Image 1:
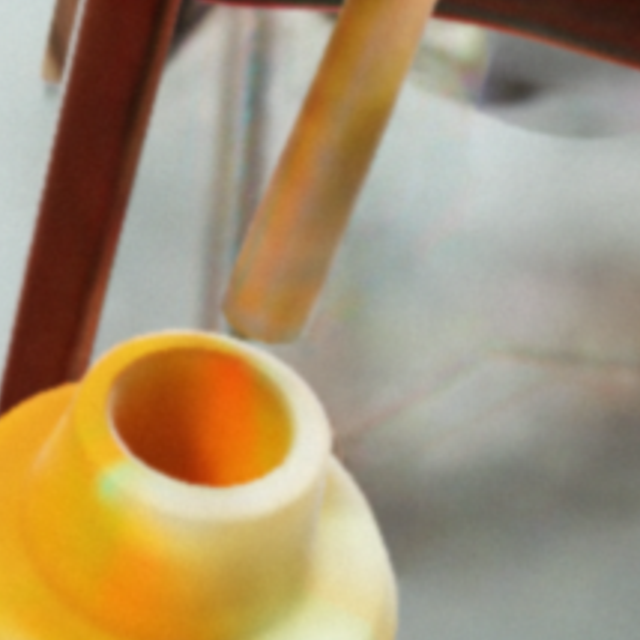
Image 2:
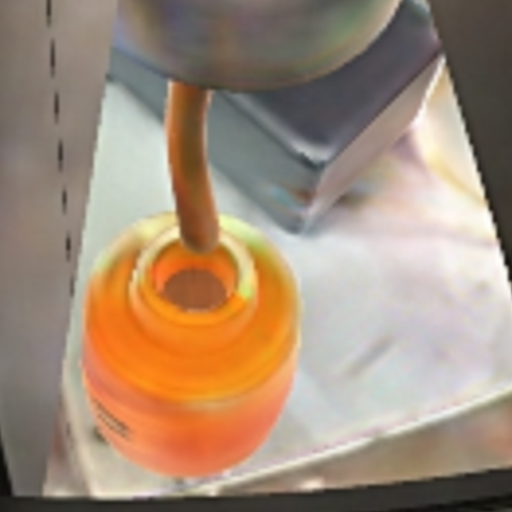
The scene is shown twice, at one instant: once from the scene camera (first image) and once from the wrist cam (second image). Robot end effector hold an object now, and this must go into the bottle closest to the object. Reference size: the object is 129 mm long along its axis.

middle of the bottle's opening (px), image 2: [195, 272]
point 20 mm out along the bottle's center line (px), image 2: [199, 234]
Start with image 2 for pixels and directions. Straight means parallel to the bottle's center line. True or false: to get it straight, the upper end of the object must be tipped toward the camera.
True
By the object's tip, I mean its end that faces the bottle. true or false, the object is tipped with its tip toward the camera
true
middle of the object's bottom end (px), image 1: [262, 320]
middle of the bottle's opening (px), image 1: [202, 417]
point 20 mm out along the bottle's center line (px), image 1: [257, 237]
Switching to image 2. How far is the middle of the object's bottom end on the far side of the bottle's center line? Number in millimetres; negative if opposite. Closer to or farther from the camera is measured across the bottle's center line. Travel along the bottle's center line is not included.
2.2
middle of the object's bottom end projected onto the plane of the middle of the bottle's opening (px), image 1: [227, 430]
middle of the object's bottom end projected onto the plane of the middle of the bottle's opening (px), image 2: [197, 261]
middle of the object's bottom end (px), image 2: [199, 237]
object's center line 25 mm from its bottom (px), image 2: [205, 178]
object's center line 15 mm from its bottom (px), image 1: [313, 178]
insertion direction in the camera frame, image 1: [-0.10, 0.68, 0.73]
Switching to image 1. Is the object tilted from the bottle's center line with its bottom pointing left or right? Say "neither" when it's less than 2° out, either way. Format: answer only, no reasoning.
neither
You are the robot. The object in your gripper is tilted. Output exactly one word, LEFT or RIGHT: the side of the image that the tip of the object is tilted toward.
LEFT
